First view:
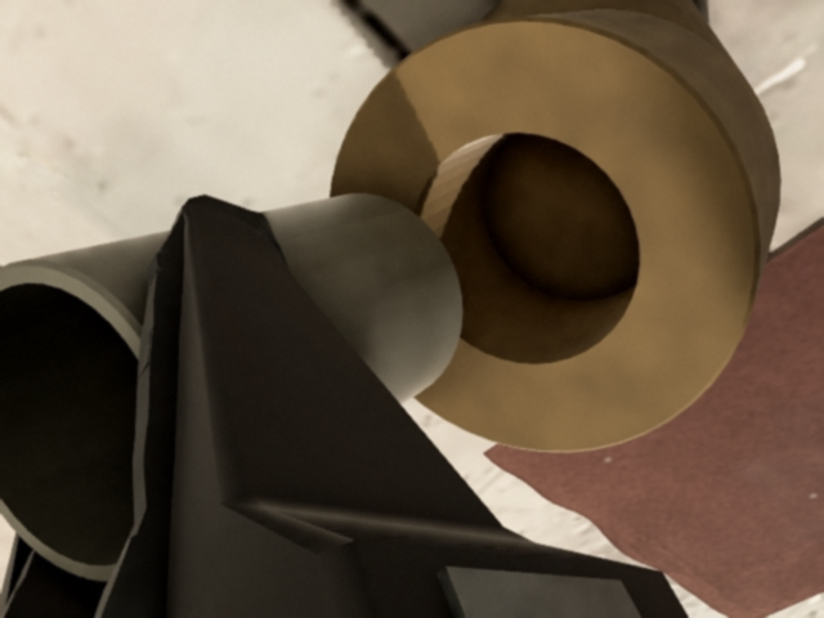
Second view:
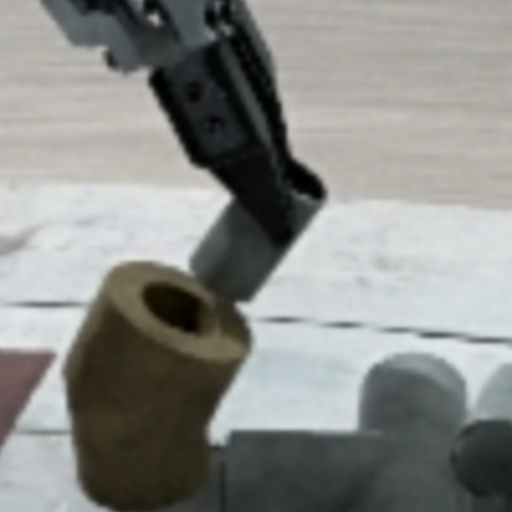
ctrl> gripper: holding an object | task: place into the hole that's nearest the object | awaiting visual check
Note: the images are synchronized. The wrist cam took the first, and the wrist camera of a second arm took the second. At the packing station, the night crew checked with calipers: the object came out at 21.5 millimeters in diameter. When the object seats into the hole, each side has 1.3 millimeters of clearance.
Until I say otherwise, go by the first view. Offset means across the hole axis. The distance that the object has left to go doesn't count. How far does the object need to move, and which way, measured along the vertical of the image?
4.5 mm toward the top
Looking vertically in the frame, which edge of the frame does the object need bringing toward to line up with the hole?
The top edge
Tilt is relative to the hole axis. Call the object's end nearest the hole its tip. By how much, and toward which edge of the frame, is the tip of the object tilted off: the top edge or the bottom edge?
5° toward the bottom edge
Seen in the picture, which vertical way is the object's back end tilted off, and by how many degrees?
Up, 5°
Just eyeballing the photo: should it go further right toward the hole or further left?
It should go further right.
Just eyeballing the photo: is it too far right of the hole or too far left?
It's too far left.
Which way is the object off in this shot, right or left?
It's off to the left.
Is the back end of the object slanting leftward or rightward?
It slants leftward.
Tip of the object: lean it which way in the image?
Left
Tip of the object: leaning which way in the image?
Right
